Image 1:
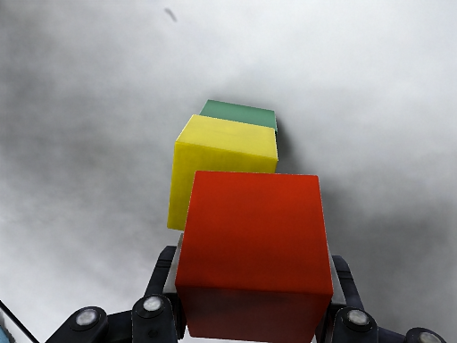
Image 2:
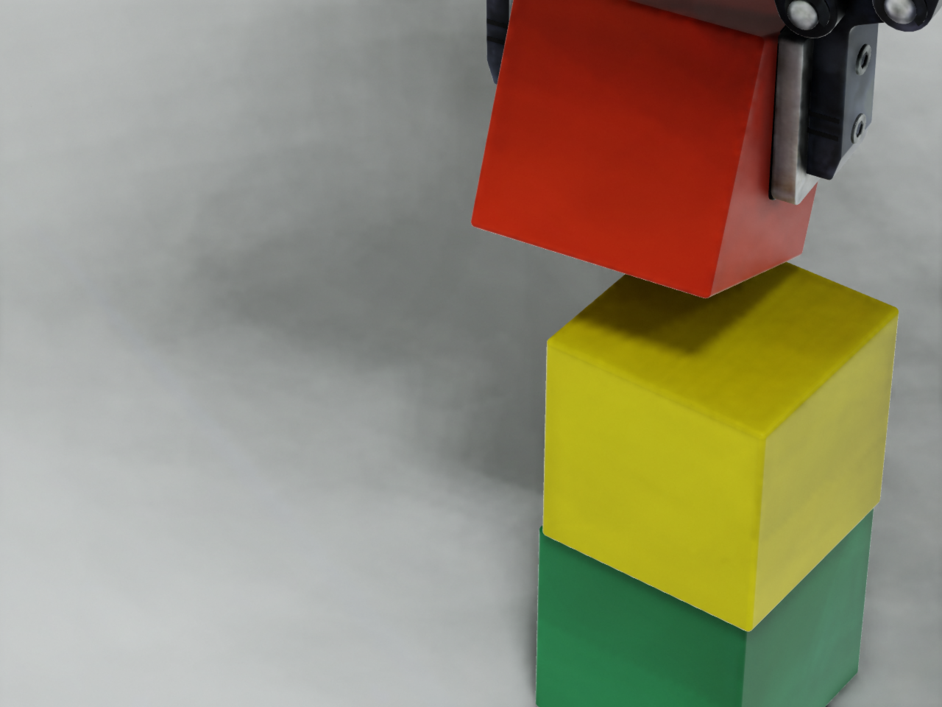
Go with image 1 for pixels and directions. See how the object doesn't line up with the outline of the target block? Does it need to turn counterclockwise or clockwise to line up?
clockwise
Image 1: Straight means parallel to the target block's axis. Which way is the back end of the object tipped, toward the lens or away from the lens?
Away from the lens
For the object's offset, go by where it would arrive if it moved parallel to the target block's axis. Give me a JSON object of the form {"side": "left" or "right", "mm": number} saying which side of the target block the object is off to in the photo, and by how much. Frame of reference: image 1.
{"side": "right", "mm": 17.2}
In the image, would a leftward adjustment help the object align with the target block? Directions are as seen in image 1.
Yes
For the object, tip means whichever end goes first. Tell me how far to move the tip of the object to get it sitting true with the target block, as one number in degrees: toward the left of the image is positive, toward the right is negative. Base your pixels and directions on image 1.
-3°
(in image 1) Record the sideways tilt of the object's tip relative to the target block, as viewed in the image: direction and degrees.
Left, 3°
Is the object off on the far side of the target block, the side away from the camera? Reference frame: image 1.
No
